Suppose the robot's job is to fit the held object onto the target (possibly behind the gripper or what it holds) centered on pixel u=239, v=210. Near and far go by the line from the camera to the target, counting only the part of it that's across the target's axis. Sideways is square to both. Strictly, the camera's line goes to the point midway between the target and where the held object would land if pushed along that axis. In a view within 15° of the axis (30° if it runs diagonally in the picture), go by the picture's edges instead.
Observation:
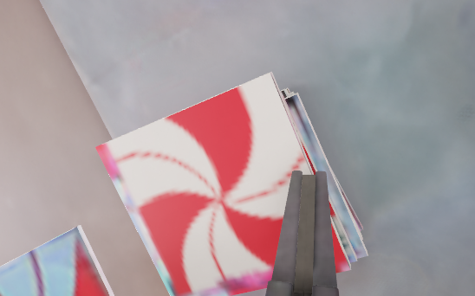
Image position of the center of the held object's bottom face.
(219, 201)

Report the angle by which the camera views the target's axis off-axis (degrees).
32.9 deg

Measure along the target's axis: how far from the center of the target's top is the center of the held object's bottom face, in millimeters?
18.4 mm

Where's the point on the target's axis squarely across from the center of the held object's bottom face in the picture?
(230, 228)

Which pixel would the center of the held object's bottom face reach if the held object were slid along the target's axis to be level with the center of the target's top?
(230, 186)

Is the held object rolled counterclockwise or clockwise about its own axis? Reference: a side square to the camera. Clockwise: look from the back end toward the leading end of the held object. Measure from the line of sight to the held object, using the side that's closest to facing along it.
Clockwise

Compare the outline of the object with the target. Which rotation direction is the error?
Clockwise

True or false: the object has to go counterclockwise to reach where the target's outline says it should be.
True.

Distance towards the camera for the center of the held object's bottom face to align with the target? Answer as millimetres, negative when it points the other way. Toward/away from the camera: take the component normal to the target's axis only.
-10.1

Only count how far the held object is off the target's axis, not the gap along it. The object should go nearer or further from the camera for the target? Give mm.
Further, 10.1 mm.
